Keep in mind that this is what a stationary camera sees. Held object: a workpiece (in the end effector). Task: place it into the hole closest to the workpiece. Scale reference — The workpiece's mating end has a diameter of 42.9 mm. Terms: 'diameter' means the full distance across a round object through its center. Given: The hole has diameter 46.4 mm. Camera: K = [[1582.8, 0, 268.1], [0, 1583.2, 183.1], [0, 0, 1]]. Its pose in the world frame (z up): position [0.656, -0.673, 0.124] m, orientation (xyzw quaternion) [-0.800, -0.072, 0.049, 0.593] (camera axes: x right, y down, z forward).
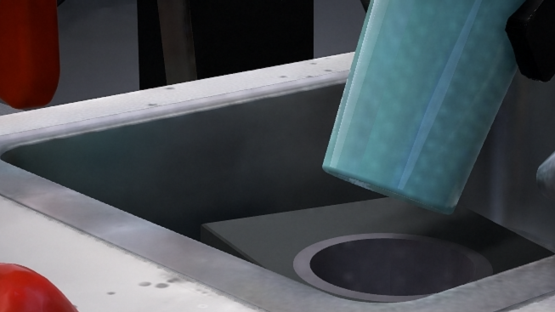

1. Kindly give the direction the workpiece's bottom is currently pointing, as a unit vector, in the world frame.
[-0.27, -0.35, -0.90]
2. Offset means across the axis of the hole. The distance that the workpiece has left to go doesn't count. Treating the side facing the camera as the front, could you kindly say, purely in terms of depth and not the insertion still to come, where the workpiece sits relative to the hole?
Behind it
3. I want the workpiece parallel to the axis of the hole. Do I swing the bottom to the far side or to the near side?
far side
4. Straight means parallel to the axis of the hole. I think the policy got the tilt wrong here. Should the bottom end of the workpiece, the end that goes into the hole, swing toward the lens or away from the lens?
away
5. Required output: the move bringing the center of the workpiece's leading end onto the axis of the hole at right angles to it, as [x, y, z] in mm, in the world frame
[3.0, -6.3, 0.0]
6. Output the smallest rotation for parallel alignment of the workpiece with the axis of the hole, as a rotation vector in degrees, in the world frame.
[21, -16, 0]
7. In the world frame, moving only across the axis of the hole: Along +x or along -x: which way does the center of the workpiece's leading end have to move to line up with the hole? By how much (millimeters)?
+x, 3.0 mm
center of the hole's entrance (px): (392, 265)
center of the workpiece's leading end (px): (386, 192)
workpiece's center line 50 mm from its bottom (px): (446, 22)
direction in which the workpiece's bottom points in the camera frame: [-0.34, 0.94, -0.02]
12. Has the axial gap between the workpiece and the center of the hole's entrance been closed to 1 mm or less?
no
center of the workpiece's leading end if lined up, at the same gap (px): (394, 200)
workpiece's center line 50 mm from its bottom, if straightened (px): (391, 14)
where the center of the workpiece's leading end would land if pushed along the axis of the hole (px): (384, 257)
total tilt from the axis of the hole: 26 deg
